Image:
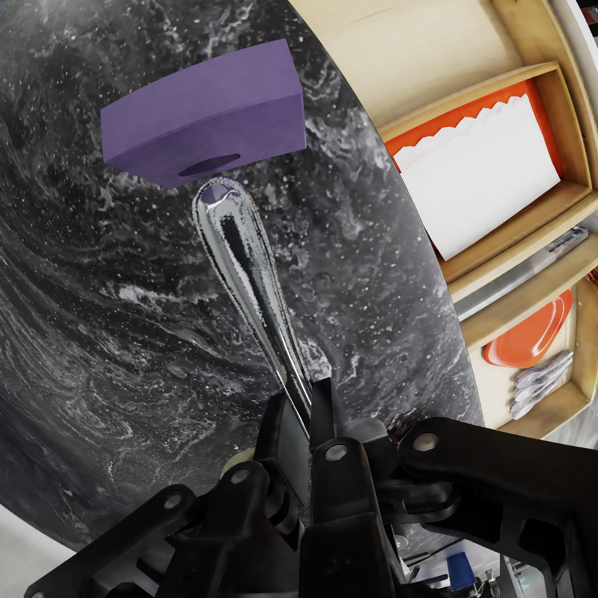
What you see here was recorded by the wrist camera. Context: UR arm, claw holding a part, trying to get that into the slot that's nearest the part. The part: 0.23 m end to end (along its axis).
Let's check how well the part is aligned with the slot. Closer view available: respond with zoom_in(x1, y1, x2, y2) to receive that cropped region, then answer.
zoom_in(60, 50, 410, 400)
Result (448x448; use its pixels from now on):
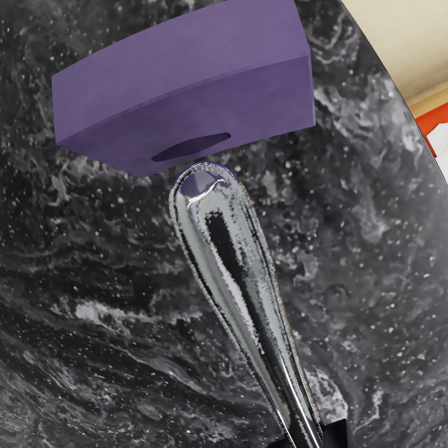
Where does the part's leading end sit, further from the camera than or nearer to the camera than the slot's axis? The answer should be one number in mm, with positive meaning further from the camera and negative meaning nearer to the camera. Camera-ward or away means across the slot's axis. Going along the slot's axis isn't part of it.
-5.6
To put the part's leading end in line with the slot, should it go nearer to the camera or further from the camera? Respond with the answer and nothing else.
Further
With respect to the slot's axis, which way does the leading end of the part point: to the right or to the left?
Left
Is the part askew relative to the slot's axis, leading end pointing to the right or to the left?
Left
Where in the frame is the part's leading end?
(192, 164)
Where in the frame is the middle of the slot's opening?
(190, 147)
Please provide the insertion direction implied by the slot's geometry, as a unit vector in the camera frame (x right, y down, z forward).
[-0.24, -0.96, -0.13]
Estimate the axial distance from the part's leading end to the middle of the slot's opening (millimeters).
6.9 mm
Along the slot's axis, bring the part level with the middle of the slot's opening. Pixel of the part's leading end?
(187, 140)
